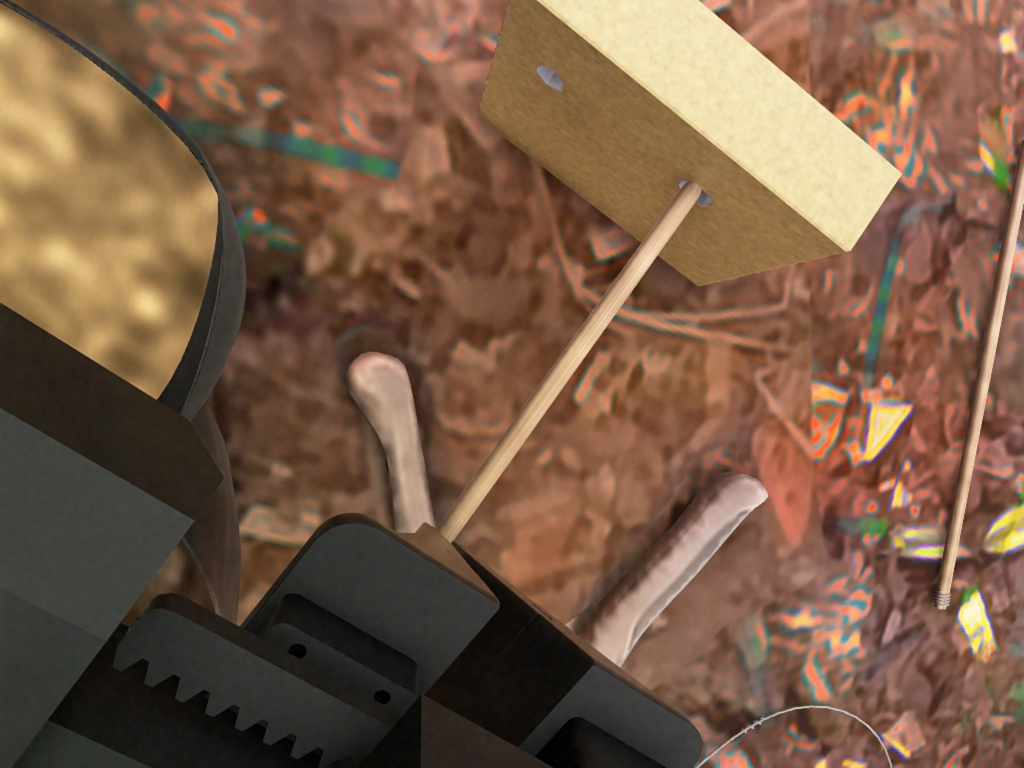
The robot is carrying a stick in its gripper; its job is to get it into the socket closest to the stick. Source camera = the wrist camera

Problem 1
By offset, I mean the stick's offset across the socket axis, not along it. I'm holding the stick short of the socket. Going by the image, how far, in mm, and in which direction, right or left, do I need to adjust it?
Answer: 1.2 mm, right
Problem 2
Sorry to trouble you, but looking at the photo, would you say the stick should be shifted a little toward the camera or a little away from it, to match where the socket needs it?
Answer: away
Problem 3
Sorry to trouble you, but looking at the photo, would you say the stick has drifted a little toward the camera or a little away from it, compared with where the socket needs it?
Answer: toward
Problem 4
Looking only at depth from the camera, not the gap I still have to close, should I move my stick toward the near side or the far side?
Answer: Toward the far side.
